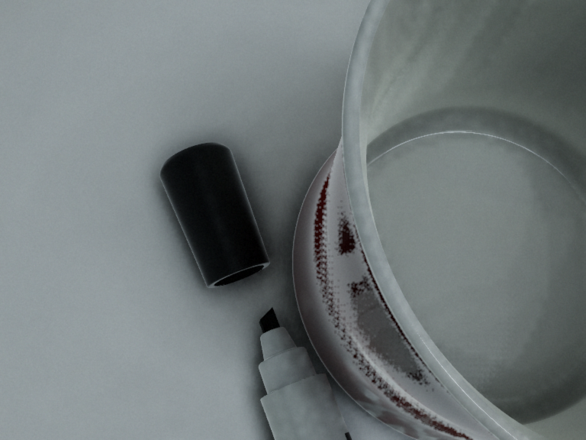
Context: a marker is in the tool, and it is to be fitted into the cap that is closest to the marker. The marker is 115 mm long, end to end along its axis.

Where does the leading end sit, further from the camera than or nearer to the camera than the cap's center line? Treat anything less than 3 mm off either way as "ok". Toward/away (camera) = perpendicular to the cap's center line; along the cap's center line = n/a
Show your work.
Leading end at [266, 310], cap at [238, 275]
Gap along the axis ≈ 10.3 mm
Pushed straight in, it lands at [251, 271]
Its miss has a component of 1.1 px further from the camera
Scale that way ≈ 0.6 px/mm
Offset = 1.1 / 0.6 = 1.8 mm
So: ok
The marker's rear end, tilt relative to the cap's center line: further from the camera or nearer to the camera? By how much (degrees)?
nearer, 8 deg
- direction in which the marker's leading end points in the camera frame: [-0.37, -0.87, 0.33]
